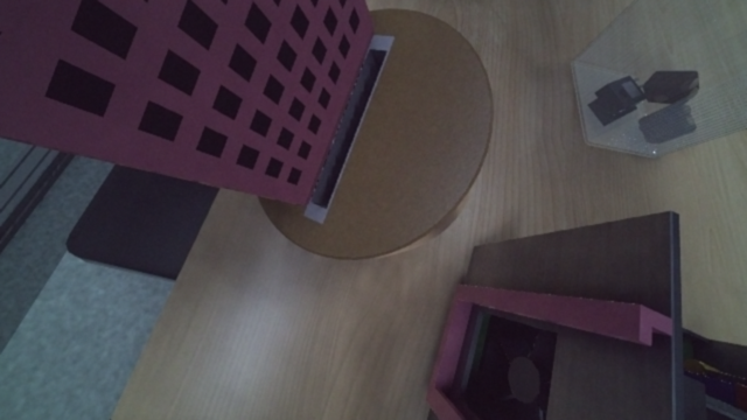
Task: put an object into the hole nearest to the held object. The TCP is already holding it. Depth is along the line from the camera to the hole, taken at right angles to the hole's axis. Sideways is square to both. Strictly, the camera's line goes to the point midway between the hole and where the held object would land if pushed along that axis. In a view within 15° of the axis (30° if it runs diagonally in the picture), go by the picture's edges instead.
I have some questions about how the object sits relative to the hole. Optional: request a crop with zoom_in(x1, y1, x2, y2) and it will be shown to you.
zoom_in(130, 0, 460, 330)
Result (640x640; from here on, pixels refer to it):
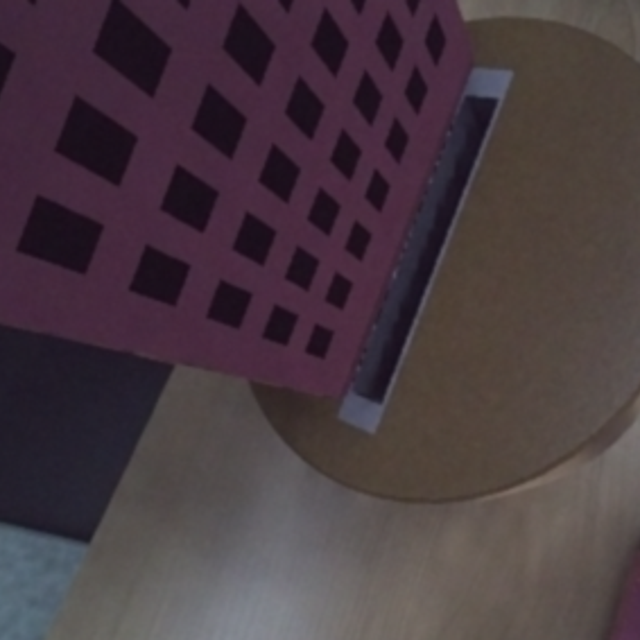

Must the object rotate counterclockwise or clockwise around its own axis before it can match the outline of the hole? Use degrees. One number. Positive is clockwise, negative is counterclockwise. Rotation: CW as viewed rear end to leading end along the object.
0

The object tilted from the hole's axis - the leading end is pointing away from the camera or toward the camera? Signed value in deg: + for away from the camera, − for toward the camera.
1

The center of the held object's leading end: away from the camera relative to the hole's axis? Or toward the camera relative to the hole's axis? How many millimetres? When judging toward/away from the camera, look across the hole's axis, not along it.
Toward, 2.5 mm

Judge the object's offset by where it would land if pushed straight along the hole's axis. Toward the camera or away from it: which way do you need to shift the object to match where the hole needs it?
Away
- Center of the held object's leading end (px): (401, 229)
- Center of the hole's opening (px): (424, 247)
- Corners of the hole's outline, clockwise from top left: (465, 94), (500, 98), (381, 405), (350, 392)
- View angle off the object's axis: 39°
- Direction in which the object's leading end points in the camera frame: [0.31, 0.12, 0.94]
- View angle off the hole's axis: 37°
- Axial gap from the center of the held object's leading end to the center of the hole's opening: 10.3 mm
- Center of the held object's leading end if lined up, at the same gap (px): (395, 216)
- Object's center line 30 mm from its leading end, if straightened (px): (243, 63)
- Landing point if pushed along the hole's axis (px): (429, 259)
